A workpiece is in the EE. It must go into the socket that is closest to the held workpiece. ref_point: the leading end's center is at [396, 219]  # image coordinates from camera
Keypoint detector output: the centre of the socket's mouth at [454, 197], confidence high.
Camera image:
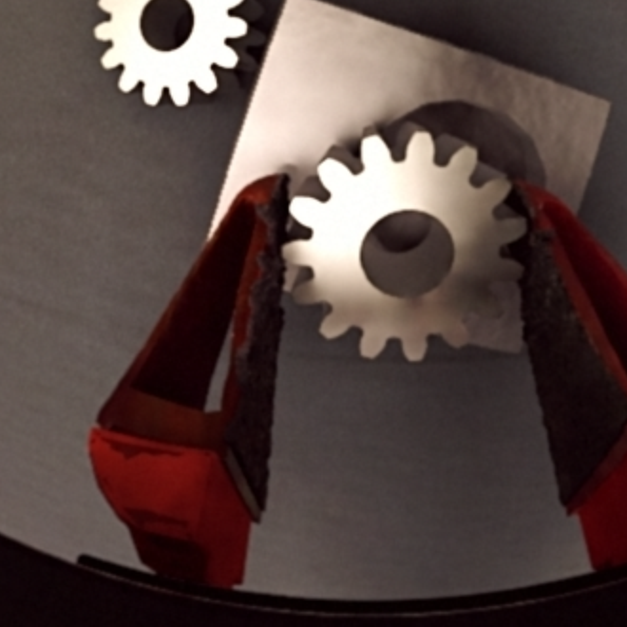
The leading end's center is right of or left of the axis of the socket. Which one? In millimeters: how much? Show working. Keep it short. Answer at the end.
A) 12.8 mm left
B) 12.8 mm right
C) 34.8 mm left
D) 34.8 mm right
Leading end at [396, 219], socket at [454, 197]
Gap along the axis ≈ 2.5 mm
Pushed straight in, it lands at [395, 216]
Its miss has a component of 58.2 px left
Scale that way ≈ 4.53 px/mm
Offset = 58.2 / 4.53 = 12.8 mm
So: A
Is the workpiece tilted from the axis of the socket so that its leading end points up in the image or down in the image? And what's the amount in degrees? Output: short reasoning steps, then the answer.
Leading end at [396, 219]
20 mm back along its center line: [404, 245]
If it were straight, that would be at [404, 246]
The difference has a component of 1.0 px up in the image
At about 5.31 px/mm, that's 1.0 / 5.31 = 0.2 mm
Its rear end leans asin(0.2 / 20) = 1° that way, so its leading end points down in the image
So: Down, 1°
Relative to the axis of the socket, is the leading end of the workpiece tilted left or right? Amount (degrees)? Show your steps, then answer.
Leading end at [396, 219]
20 mm back along its center line: [404, 245]
If it were straight, that would be at [404, 246]
The difference has a component of 0.1 px right
At about 5.67 px/mm, that's 0.1 / 5.67 = 0.0 mm
Its rear end leans asin(0.0 / 20) = 0° that way
So: 0°
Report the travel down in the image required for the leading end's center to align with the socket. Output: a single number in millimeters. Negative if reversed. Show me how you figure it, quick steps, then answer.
Leading end at [396, 219], socket at [454, 197]
Gap along the axis ≈ 2.5 mm
Pushed straight in, it lands at [395, 216]
Its miss has a component of 18.1 px down in the image
Scale that way ≈ 4.39 px/mm
Offset = 18.1 / 4.39 = 4.1 mm
So: -4.1
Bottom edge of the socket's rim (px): [451, 288]
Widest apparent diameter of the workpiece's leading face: 195 px
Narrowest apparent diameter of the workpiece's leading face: 184 px
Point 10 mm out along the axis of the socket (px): [463, 206]
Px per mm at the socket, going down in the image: 4.4
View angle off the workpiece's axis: 14°
